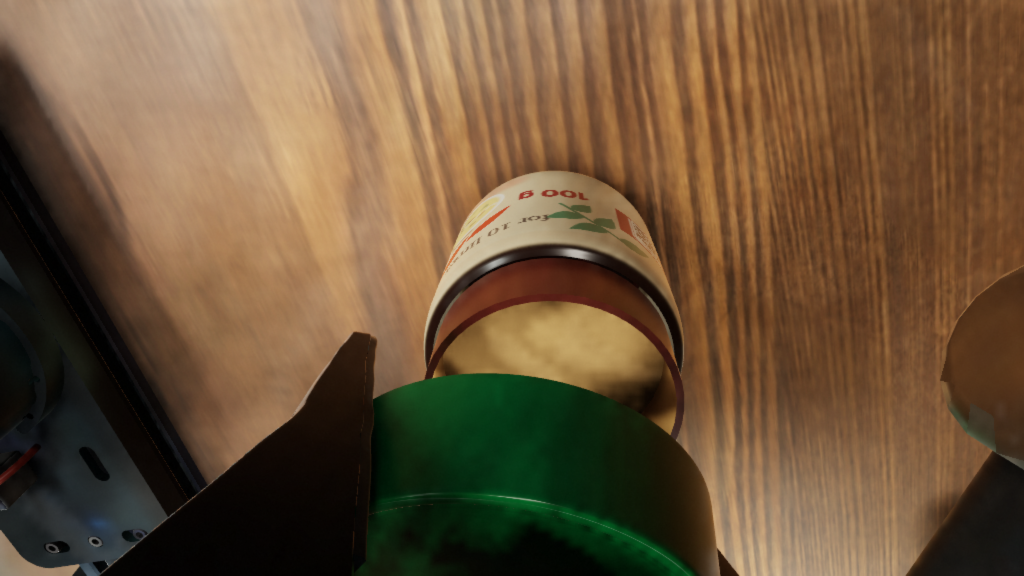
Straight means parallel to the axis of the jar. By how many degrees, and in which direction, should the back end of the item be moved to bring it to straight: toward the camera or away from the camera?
10°, toward the camera
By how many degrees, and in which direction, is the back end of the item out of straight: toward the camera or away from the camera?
10°, away from the camera
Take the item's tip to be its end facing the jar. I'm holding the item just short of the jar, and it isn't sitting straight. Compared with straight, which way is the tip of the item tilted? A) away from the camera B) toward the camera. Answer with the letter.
B
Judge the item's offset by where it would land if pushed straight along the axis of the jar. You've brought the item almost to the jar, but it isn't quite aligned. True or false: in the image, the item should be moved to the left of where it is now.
False
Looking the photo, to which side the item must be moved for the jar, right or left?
Right
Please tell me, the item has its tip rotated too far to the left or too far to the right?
Too far to the right.
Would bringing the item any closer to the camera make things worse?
Yes
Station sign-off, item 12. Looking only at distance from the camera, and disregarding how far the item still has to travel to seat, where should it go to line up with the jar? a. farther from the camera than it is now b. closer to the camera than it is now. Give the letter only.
a
